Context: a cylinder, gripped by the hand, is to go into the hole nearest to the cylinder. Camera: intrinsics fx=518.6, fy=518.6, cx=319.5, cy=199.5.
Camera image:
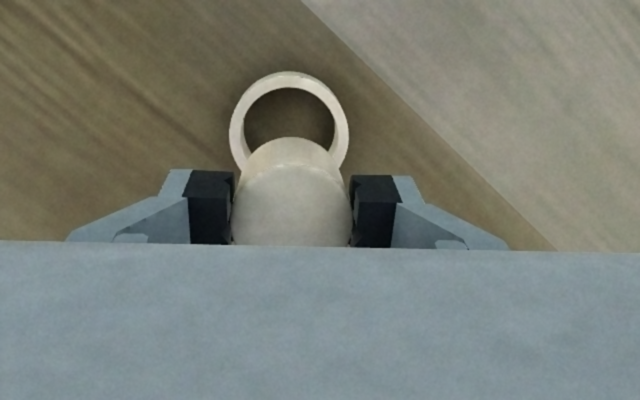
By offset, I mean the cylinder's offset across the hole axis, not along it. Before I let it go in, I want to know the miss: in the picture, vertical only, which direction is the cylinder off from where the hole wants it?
Down
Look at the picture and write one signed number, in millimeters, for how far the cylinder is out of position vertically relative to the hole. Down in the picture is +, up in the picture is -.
+8 mm
